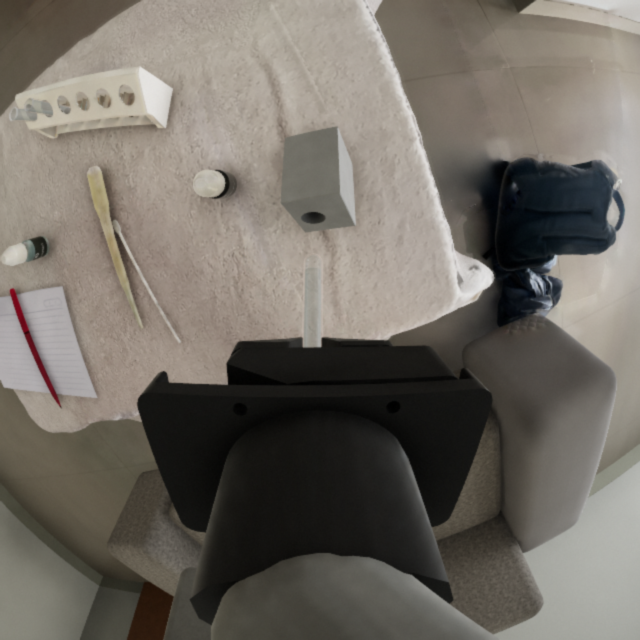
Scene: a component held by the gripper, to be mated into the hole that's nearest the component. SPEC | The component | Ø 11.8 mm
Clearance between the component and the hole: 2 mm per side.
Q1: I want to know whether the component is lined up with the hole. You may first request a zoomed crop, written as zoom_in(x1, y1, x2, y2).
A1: zoom_in(260, 180, 400, 320)
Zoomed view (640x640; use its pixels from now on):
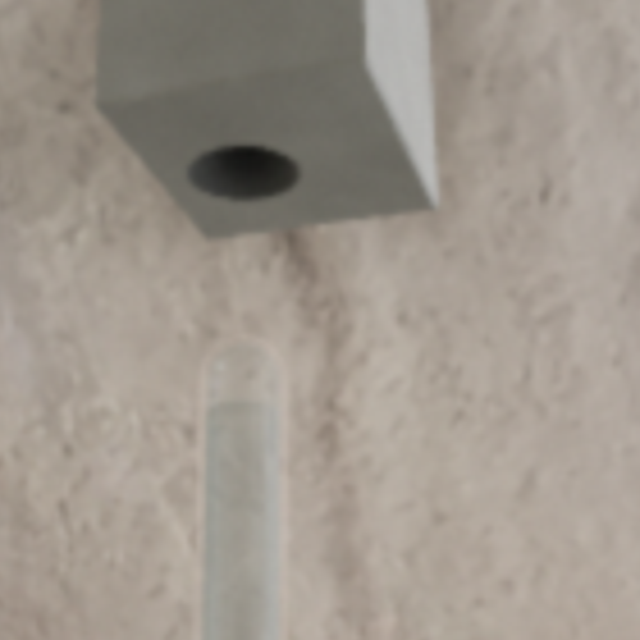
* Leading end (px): [244, 339]
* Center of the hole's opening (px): [243, 173]
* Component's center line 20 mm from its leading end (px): [242, 478]
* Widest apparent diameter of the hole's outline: 113 px
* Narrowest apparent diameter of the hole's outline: 53 px
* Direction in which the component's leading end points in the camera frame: [0.01, -0.97, 0.24]
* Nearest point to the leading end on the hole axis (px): [242, 333]
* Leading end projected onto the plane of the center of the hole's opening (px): [245, 181]
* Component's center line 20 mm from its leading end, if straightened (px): [243, 480]

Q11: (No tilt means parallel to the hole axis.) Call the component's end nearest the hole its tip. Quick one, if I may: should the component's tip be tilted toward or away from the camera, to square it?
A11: Toward

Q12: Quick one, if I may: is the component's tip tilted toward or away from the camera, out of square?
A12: Away

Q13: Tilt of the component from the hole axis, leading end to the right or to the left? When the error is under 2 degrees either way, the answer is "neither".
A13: neither

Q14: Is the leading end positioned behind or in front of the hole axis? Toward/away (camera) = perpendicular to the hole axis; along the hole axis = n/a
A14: Behind
